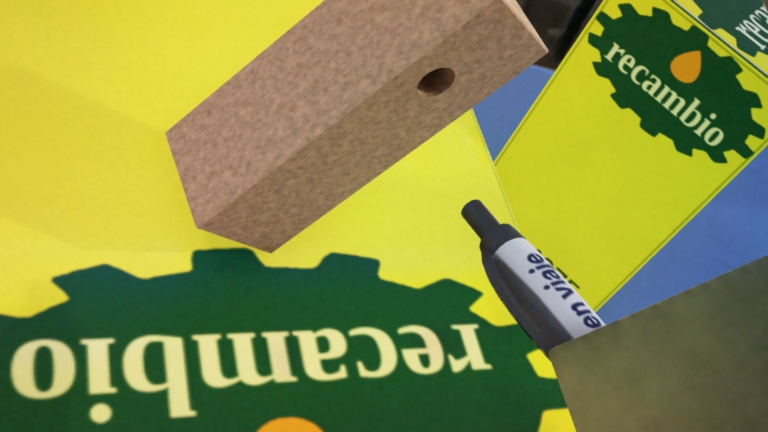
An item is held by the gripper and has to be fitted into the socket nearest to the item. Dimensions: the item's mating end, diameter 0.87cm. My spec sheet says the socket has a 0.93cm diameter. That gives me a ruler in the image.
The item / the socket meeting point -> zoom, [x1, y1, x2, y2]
[290, 0, 640, 350]
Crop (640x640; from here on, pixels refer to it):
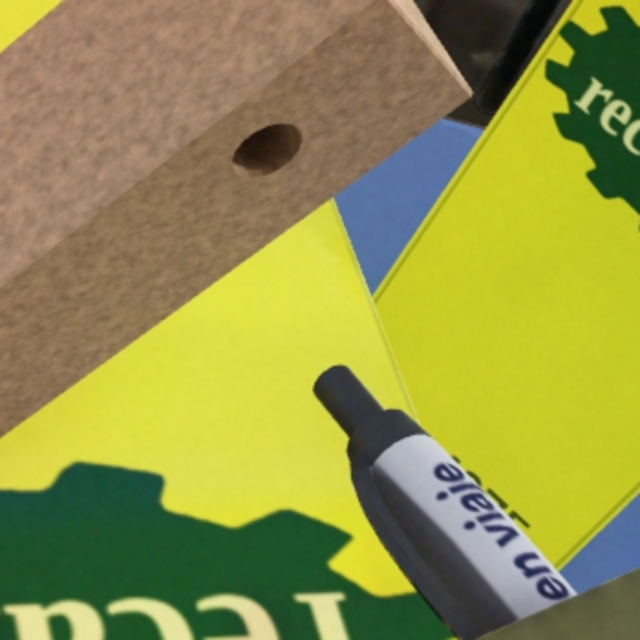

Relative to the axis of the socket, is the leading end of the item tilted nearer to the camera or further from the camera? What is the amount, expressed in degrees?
further, 10°

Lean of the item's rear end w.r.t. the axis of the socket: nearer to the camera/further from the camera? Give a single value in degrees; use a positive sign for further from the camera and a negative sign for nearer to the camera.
-10

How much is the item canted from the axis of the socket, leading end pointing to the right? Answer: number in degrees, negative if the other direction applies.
-10

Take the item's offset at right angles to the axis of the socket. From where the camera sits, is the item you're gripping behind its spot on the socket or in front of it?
Behind

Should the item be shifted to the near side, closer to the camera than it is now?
Yes

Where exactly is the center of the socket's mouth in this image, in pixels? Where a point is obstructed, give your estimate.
(267, 151)

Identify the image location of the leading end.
(331, 381)

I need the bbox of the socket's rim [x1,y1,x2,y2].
[231, 123, 302, 177]

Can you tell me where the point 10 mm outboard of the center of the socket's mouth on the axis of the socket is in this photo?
(300, 211)

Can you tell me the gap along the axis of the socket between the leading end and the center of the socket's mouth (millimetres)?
29 mm

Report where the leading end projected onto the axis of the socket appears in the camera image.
(368, 335)

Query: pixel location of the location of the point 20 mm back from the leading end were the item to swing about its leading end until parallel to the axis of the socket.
(406, 524)

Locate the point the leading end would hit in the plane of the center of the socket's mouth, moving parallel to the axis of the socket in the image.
(236, 200)
